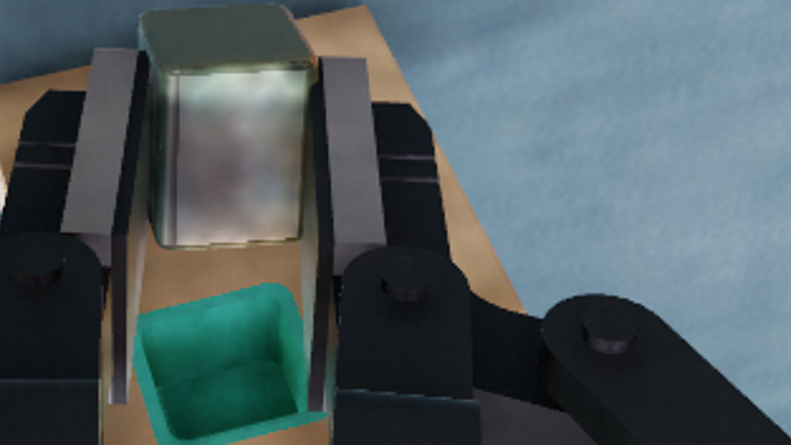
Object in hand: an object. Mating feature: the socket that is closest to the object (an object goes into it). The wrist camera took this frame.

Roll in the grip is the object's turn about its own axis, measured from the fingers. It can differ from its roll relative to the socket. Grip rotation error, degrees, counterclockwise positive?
+12°
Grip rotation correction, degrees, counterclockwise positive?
-12°
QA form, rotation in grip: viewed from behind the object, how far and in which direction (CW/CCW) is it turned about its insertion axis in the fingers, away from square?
12° CCW
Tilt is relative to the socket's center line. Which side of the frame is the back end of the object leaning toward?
Right
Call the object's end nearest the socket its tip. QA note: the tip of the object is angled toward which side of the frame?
Left
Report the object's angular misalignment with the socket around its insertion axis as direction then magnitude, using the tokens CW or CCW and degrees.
CW 5
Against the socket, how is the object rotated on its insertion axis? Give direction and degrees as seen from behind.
Clockwise 5°
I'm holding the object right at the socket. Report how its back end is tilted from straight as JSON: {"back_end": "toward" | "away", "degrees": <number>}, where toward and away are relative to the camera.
{"back_end": "away", "degrees": 20}
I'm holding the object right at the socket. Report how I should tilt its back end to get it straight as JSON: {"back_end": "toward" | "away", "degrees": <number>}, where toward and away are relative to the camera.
{"back_end": "toward", "degrees": 20}
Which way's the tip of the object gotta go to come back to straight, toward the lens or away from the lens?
Away
